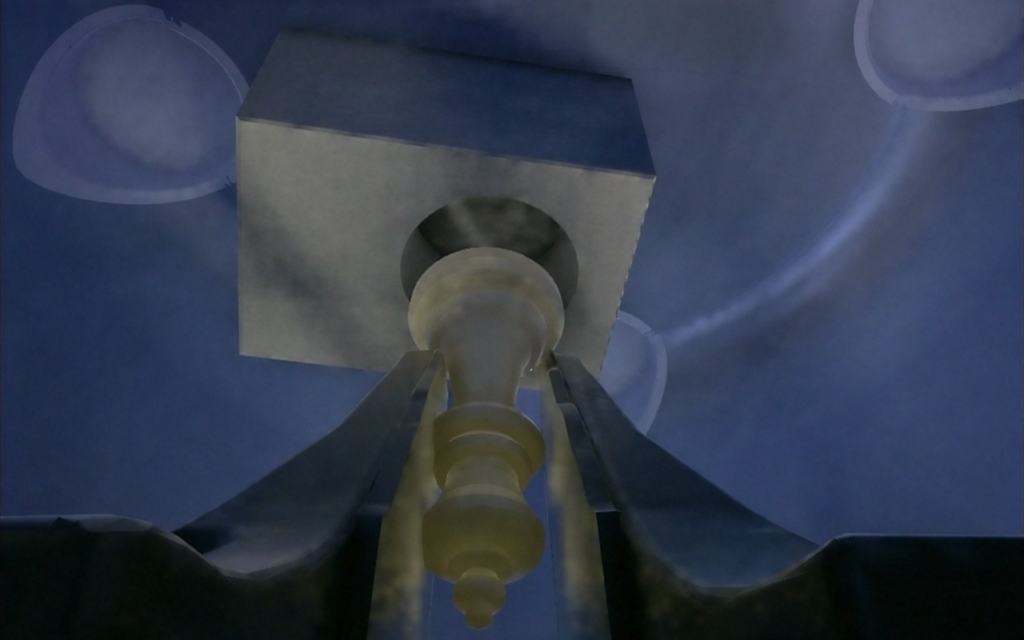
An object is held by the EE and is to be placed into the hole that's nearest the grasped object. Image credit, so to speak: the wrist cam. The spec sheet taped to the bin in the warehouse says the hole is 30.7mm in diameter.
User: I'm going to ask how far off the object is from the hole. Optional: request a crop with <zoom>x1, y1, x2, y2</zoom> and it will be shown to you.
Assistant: <zoom>230, 30, 840, 640</zoom>
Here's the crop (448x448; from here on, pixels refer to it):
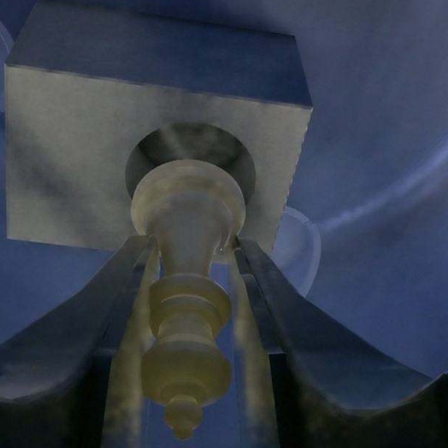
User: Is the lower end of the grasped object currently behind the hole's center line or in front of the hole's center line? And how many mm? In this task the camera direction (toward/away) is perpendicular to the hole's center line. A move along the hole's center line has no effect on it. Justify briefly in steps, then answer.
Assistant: Leading end at [188, 205], hole at [190, 179]
Gap along the axis ≈ 5.7 mm
Pushed straight in, it lands at [188, 190]
Its miss has a component of 11.6 px away from the viewer
Scale that way ≈ 3.48 px/mm
Offset = 11.6 / 3.48 = 3.3 mm
Answer: behind, 3.3 mm
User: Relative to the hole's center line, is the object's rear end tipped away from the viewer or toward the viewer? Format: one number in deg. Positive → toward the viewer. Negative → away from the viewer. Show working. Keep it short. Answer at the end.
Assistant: If it were straight, the object would be seen about 37° from end-on
It's seen about 37° from end-on
Its rear end leans 37 - 37 = 0°
Answer: 0
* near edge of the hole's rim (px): [192, 121]
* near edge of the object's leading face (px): [189, 158]
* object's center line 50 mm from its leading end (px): [183, 379]
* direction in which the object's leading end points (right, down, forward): [-0.01, -0.62, 0.79]
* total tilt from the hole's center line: 1 deg
